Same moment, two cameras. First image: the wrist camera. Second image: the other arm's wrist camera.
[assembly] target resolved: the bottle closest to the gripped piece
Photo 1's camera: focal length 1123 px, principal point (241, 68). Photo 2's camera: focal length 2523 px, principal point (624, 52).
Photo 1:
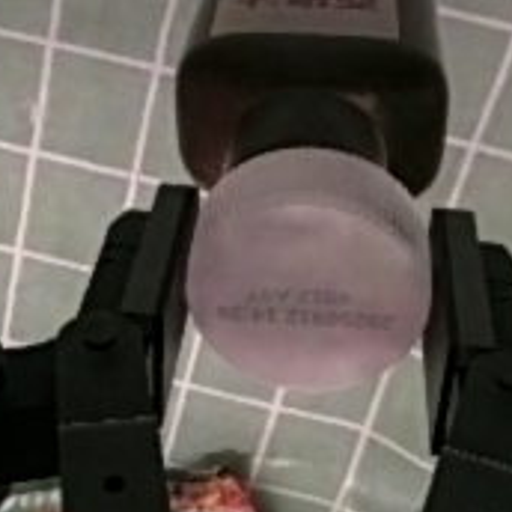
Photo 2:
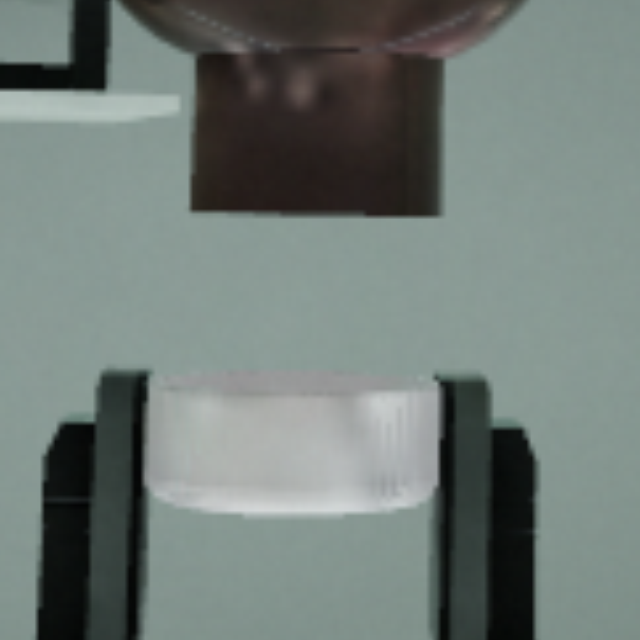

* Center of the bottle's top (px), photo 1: (301, 214)
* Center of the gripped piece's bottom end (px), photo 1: (310, 246)
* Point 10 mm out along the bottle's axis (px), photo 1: (298, 244)
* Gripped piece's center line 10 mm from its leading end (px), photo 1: (308, 281)
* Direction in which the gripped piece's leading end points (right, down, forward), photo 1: [0.10, -0.46, 0.88]
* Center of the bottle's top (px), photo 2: (316, 214)
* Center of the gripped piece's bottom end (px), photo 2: (295, 380)
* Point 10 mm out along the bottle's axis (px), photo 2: (314, 287)
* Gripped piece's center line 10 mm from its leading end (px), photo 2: (293, 452)
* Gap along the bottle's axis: 23.4 mm
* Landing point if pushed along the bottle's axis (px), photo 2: (300, 214)
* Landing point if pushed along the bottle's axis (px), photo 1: (316, 173)

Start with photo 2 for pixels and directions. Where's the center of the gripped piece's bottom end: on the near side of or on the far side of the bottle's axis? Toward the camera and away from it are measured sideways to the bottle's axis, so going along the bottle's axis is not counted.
Far side
